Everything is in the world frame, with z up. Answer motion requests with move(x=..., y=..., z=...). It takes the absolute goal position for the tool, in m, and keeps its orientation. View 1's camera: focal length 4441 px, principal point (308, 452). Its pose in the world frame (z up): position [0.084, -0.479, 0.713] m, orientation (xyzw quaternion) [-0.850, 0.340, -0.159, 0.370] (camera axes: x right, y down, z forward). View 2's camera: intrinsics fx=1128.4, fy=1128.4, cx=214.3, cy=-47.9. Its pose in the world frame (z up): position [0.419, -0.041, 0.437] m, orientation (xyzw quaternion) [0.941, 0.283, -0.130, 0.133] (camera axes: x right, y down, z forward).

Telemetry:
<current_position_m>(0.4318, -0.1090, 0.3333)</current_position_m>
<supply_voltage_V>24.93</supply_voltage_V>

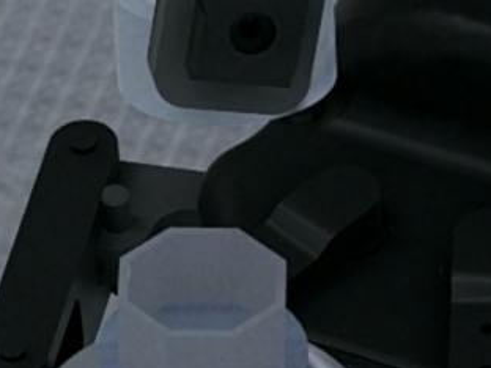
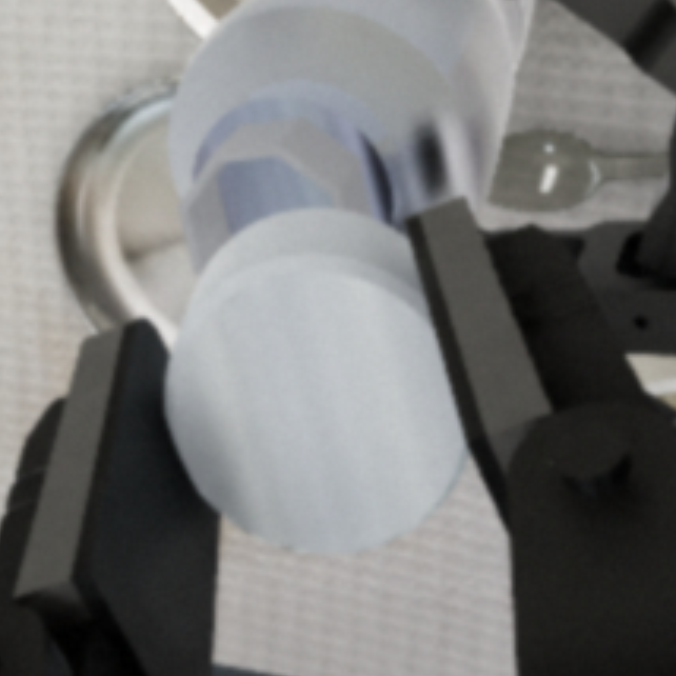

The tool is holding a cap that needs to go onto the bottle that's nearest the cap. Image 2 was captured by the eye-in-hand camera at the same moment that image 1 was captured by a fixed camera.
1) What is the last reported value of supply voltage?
24.93 V
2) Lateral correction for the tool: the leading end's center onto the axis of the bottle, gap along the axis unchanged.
move(x=0.4197, y=-0.1168, z=0.3333)
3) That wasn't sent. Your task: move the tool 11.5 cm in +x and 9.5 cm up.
move(x=0.5468, y=-0.1090, z=0.4283)
